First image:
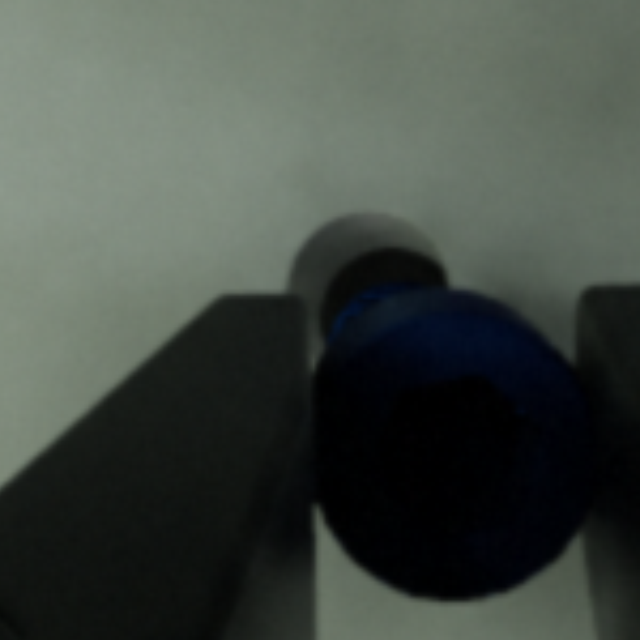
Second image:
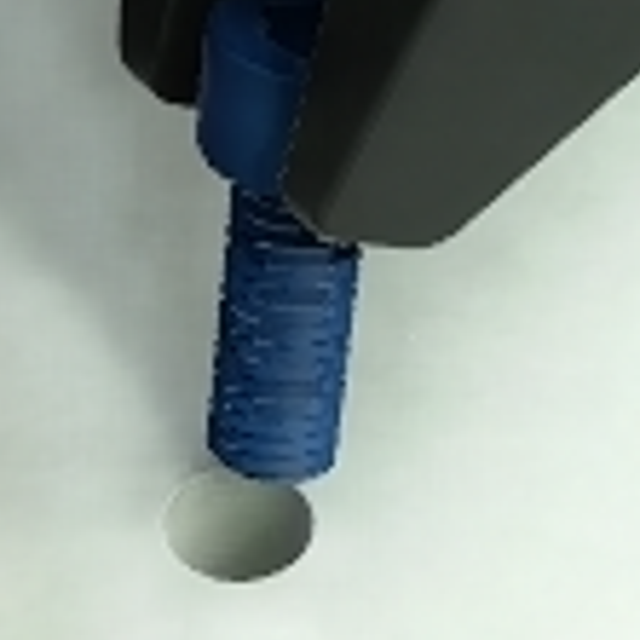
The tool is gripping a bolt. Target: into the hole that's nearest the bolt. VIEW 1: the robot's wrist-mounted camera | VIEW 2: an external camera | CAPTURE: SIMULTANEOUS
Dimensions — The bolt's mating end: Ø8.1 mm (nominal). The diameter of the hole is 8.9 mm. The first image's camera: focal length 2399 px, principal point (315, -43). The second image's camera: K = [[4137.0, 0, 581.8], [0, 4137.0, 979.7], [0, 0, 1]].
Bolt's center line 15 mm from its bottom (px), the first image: (426, 402)
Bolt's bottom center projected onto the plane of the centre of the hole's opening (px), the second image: (271, 477)
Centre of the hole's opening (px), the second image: (238, 522)
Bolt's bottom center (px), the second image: (270, 450)

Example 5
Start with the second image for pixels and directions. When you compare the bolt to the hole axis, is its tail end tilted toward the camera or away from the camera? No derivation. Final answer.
Away

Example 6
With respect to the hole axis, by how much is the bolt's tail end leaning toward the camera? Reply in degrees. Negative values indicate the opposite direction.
-16
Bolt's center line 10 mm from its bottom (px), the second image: (286, 308)

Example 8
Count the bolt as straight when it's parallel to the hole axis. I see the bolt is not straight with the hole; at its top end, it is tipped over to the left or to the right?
It is tipped to the right.
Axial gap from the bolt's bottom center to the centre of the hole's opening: 2.5 mm
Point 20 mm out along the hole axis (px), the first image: (324, 242)

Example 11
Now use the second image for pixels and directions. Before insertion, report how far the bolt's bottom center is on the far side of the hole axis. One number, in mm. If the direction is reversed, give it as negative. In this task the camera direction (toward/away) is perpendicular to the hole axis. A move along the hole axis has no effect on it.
3.6

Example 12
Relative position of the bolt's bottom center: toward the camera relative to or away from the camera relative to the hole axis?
Away
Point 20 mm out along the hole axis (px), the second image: (230, 294)
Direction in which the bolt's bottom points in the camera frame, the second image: [-0.14, 0.77, 0.62]

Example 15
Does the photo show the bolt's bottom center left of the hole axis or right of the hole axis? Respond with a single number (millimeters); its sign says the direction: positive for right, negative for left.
2.1

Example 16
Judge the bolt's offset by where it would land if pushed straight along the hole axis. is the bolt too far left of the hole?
no
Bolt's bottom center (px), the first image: (399, 354)
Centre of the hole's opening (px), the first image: (368, 292)
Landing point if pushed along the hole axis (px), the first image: (403, 358)

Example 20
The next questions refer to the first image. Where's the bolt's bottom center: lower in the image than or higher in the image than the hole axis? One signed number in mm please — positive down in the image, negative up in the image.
3.7
